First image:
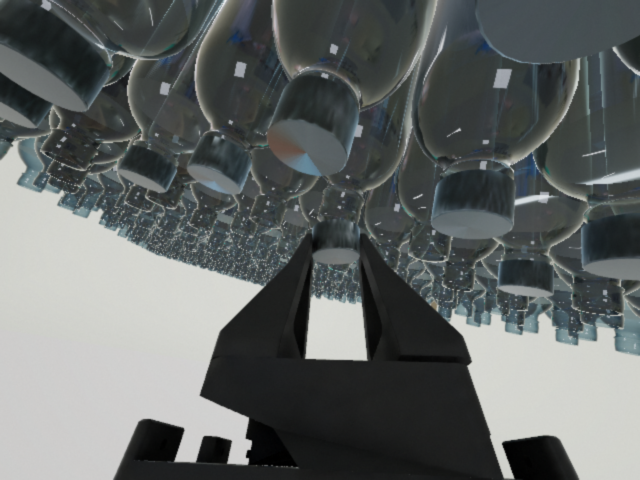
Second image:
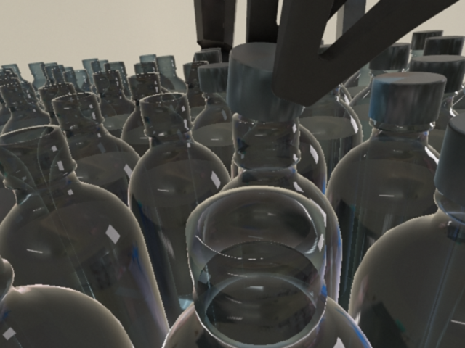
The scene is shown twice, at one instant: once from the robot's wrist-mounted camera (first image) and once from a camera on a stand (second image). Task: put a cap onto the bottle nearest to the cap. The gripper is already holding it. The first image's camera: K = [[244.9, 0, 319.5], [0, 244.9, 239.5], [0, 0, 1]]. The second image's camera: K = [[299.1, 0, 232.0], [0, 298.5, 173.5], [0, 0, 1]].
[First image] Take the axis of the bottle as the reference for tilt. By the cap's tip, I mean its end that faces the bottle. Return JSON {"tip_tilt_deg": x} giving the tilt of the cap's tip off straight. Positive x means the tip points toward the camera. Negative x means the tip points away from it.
{"tip_tilt_deg": -8}
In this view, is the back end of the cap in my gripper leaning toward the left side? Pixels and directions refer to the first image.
No
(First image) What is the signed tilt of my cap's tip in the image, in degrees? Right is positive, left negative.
-14°
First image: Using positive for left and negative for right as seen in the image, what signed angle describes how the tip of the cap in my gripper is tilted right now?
14°
